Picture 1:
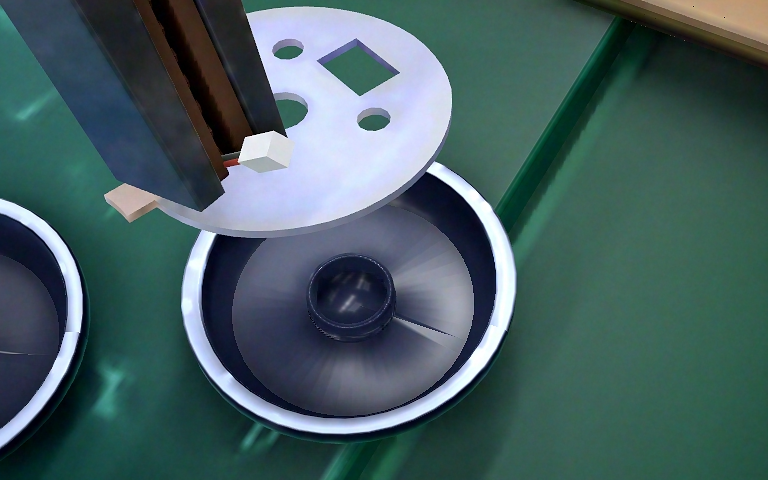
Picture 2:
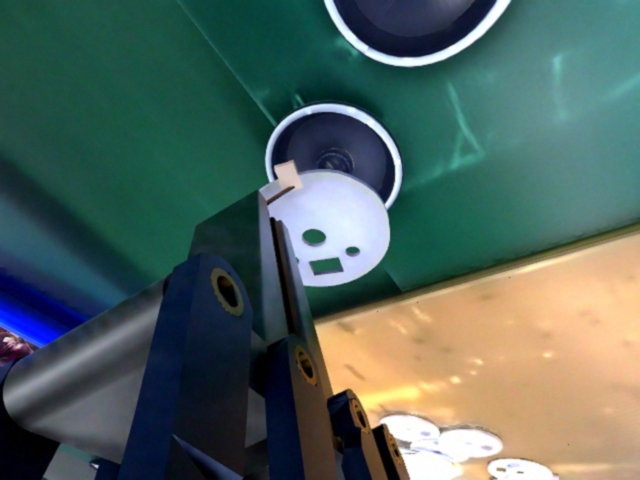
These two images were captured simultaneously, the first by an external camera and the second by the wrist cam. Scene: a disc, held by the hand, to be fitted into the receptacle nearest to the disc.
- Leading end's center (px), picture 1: [273, 124]
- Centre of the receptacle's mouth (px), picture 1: [347, 279]
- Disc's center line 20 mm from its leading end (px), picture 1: [255, 29]
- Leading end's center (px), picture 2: [311, 231]
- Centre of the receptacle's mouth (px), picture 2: [331, 173]
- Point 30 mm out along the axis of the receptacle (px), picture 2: [317, 210]
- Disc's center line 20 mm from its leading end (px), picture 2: [305, 274]
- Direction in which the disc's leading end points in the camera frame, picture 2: [0.08, -0.70, 0.71]
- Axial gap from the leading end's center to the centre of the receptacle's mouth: 51.0 mm
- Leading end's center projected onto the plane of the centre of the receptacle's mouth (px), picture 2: [337, 163]
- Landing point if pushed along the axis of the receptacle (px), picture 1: [314, 279]
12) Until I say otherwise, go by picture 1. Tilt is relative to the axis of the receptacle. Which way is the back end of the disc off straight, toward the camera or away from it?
Away from the camera, by 9°.
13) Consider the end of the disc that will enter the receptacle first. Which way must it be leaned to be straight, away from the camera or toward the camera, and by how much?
Away from the camera, 9°
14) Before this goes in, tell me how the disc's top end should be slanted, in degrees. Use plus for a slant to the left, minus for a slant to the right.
+3°
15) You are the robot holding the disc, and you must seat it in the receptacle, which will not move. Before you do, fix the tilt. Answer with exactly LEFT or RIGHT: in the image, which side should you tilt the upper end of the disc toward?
LEFT
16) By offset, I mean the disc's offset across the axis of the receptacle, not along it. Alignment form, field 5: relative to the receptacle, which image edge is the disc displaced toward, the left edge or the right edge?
Left edge
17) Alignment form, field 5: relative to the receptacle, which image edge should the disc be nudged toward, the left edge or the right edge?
Right edge
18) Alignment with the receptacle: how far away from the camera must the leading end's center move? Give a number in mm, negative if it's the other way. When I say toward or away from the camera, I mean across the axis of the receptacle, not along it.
-1.6
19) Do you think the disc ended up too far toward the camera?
No
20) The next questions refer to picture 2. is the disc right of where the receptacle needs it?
yes
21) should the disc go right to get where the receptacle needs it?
no
